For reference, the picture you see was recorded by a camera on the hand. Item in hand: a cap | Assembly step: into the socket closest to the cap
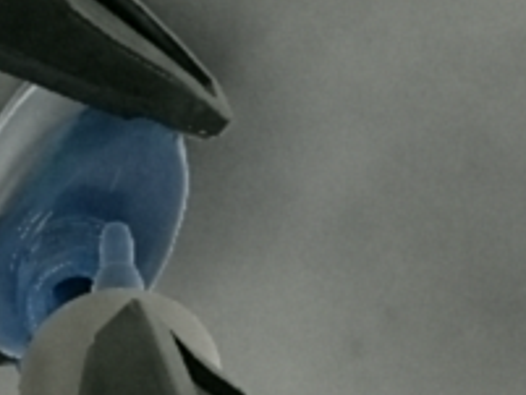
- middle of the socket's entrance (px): [78, 305]
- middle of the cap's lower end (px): [115, 229]
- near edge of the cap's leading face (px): [115, 216]
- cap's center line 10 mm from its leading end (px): [117, 267]
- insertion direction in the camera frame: [-0.10, -0.24, 0.97]
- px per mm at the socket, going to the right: 9.7
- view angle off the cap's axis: 21°
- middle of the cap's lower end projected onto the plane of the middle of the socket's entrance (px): [115, 221]
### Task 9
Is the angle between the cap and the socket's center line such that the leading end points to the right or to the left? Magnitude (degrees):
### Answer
1° right
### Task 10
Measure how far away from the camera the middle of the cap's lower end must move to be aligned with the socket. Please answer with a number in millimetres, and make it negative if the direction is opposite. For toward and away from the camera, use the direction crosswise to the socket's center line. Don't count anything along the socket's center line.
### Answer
9.0
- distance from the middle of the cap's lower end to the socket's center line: 9.9 mm
